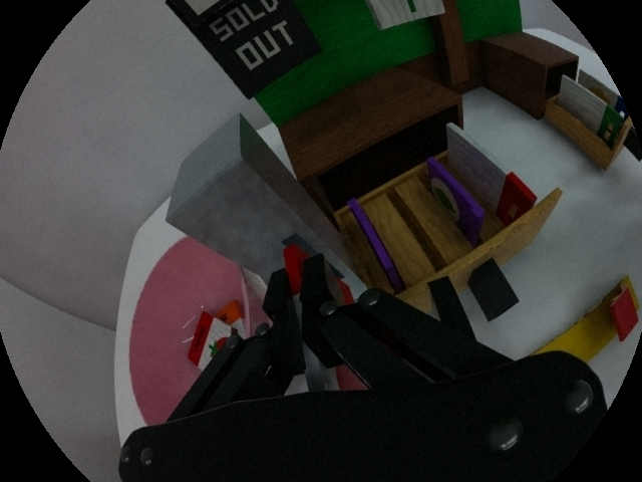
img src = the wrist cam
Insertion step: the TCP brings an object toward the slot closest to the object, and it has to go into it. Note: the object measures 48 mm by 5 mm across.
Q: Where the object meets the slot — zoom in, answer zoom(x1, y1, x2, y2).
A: zoom(210, 160, 500, 450)
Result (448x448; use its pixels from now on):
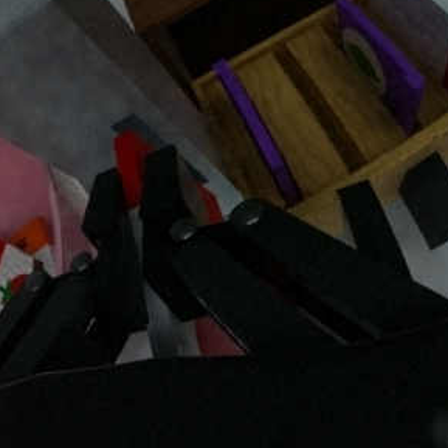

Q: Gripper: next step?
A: Swing the object's tail end 4.1° to the right and 2.4° away from the viewer, pivoting on its leading end. Turn it 3.0° clockwise, as seen from its tail end. Move the object 1.6 mm away from the viewer. Then push it straight in.
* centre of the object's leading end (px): (173, 172)
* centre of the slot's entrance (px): (169, 159)
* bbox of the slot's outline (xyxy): [109, 112, 209, 190]
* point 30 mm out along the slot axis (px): (204, 256)
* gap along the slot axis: 5.4 mm
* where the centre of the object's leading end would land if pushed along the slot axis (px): (168, 156)
